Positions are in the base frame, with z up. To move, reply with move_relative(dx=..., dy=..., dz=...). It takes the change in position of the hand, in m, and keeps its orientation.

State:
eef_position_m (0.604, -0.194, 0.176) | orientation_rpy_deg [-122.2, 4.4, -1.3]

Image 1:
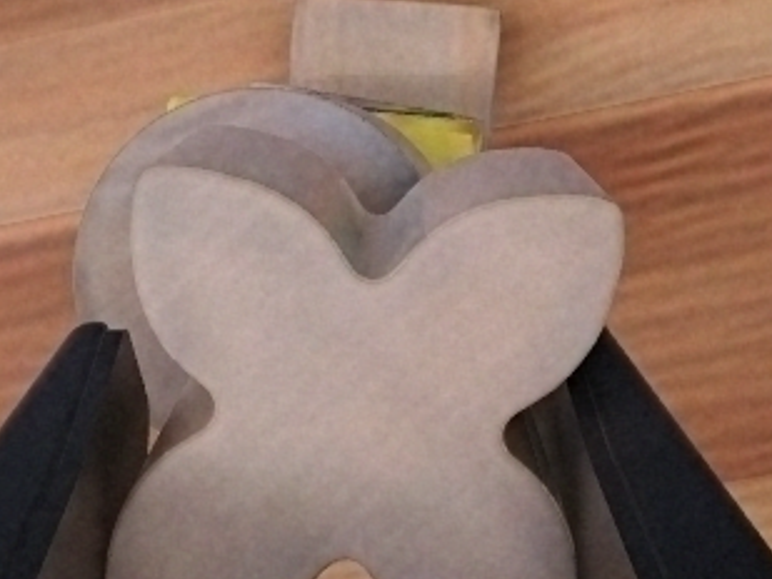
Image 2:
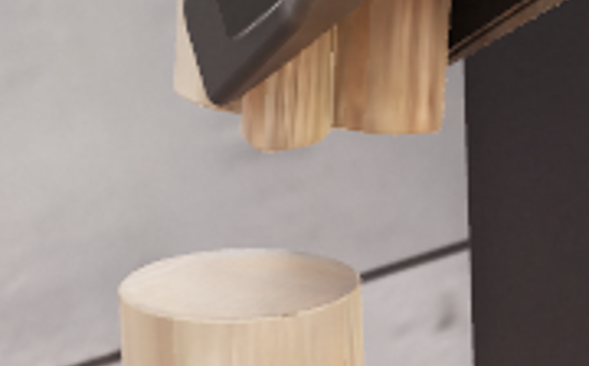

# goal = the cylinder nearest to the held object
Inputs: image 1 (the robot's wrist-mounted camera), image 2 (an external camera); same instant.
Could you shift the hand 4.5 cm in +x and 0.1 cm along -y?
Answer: move_relative(dx=0.045, dy=-0.001, dz=0.000)

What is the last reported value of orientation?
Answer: [-122.2, 4.4, -1.3]
